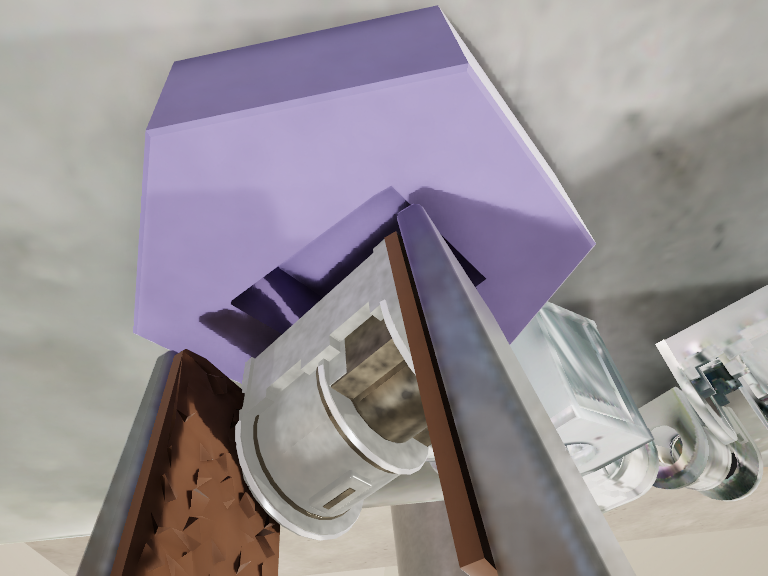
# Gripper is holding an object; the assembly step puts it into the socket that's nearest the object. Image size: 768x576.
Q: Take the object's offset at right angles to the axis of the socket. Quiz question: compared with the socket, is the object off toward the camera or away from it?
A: Away from it

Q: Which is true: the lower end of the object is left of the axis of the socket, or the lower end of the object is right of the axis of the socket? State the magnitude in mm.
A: right, 0.1 mm

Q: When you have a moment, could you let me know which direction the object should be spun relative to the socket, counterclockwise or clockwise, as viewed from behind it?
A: Clockwise

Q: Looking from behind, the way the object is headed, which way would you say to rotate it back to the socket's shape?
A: Clockwise.

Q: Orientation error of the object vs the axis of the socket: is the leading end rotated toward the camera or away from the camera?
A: away

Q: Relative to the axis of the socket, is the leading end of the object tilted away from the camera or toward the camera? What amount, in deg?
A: away, 10.9°

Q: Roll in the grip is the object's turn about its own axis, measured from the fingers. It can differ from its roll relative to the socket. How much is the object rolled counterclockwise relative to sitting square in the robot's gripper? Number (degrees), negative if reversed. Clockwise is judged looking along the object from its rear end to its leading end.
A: 12.3

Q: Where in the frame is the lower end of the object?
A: (366, 343)

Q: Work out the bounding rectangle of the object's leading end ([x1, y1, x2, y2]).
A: [245, 237, 487, 425]

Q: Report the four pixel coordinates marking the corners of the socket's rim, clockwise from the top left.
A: (228, 303), (388, 183), (488, 280), (340, 367)

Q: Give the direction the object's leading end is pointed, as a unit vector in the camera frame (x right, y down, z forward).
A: [-0.10, -0.57, 0.81]

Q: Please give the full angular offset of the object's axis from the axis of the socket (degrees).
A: 10.9°
